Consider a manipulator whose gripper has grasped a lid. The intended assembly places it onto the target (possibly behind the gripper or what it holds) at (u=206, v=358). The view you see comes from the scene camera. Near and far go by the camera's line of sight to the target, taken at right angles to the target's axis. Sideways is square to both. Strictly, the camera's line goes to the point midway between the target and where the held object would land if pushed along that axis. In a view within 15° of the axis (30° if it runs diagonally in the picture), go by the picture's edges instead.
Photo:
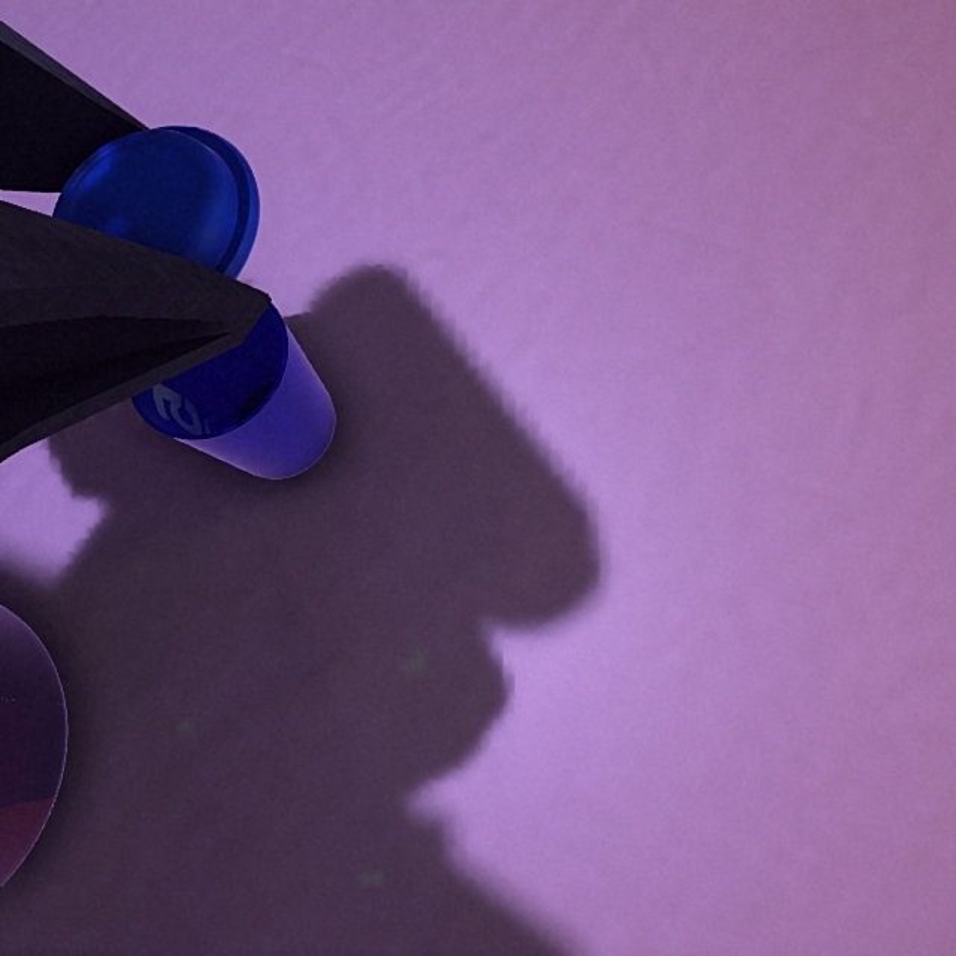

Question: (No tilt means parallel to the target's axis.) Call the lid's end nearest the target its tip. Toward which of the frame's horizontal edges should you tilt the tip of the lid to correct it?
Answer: Toward the bottom edge

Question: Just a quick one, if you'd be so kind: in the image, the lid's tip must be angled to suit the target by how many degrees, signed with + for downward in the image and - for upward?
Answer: +4°

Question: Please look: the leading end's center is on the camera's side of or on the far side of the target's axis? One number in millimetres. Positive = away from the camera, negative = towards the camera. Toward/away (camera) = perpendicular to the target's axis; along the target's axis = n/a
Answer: 11

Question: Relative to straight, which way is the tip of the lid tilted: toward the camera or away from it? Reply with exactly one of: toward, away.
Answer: toward

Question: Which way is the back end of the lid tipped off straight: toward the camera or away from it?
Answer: The back end is tipped away from the camera.

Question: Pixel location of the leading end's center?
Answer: (157, 234)

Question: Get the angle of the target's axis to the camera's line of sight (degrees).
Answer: 37°

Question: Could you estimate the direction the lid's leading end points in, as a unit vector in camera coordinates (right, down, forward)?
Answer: [0.23, 0.26, 0.94]

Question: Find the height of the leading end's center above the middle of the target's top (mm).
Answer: 17 mm

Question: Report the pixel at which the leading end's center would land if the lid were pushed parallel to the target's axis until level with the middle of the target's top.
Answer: (208, 288)
